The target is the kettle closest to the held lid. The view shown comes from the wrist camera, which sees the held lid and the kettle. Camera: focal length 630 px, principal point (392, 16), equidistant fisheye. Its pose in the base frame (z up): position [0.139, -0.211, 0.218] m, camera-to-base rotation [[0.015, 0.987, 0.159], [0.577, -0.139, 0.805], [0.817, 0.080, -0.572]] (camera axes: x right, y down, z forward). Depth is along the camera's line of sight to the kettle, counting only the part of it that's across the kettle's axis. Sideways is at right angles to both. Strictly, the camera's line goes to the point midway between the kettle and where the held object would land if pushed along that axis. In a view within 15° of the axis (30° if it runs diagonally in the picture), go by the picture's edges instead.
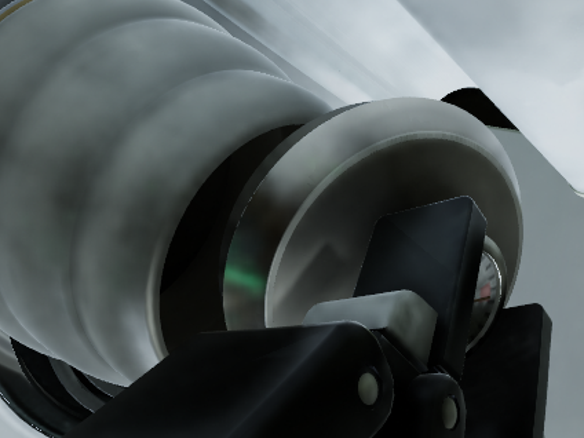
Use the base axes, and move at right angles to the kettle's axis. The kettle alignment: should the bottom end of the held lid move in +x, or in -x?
+x

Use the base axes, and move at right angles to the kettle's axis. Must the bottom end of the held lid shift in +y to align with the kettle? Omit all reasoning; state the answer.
No
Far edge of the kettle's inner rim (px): (356, 294)

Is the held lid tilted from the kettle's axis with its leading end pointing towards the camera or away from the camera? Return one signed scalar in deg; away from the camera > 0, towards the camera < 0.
20

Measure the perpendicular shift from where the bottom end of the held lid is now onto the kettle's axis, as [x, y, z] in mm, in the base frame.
[8.0, -9.0, 0.0]
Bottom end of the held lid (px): (369, 254)
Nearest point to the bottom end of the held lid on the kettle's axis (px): (348, 297)
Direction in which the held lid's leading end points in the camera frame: [-0.55, -0.05, 0.84]
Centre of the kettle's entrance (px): (281, 267)

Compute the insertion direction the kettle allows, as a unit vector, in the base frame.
[0.00, 0.00, -1.00]

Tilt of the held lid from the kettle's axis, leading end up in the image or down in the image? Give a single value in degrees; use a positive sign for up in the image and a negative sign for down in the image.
10

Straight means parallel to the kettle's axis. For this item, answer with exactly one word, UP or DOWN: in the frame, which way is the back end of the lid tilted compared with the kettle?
DOWN
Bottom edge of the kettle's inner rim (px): (225, 399)

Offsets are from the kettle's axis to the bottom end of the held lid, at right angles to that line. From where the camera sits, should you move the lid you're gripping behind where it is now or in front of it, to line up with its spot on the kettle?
In front

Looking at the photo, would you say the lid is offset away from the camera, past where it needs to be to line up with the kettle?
Yes
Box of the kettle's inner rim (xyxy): [159, 122, 371, 397]

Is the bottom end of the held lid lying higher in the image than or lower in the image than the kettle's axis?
Higher
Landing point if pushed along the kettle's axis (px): (302, 228)
